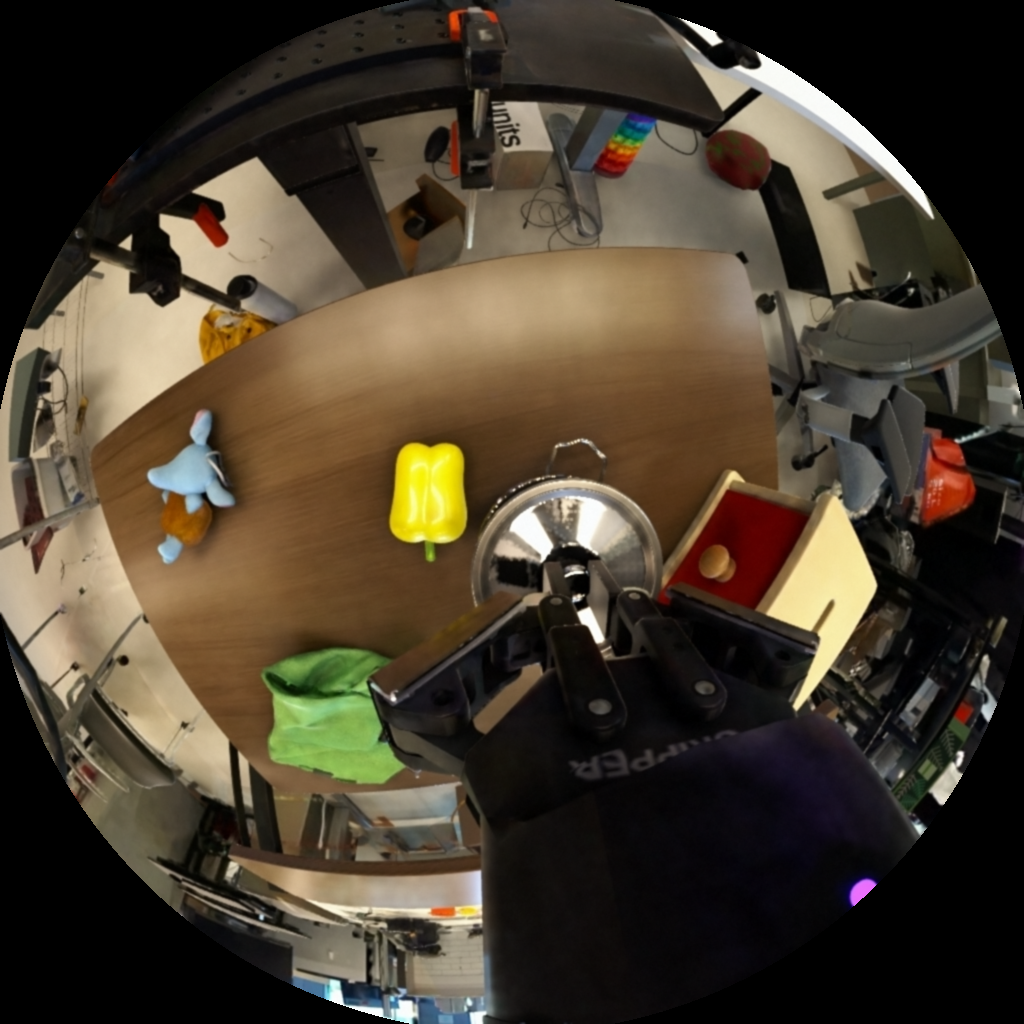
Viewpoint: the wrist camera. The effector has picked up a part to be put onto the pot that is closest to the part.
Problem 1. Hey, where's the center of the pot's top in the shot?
[556, 555]

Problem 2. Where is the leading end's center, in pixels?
[570, 577]

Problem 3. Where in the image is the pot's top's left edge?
[474, 559]

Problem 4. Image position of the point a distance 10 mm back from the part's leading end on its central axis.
[573, 582]

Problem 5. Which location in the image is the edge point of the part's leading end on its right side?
[649, 572]

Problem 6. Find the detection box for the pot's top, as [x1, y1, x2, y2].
[474, 474, 629, 624]

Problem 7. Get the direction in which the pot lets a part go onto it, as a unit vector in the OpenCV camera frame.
[-0.15, -0.26, 0.95]

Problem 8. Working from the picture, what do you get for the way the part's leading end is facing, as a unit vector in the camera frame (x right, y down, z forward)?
[-0.02, -0.07, 1.00]

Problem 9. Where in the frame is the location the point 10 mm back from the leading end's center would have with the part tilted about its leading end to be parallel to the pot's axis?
[576, 586]

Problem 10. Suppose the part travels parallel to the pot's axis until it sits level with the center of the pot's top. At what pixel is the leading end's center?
[549, 546]

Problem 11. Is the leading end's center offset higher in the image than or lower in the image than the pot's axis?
higher

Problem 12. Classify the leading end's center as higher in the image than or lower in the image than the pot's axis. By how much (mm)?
higher, 6 mm

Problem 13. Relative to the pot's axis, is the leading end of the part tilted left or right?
right

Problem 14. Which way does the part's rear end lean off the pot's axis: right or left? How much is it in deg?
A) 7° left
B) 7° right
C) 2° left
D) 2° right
A

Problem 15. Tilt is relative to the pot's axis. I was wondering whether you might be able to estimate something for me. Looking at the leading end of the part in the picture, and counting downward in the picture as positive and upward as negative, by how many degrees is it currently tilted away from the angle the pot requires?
+11°

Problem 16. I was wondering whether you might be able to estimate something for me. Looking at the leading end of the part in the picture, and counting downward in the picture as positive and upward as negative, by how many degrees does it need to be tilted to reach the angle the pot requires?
-11°
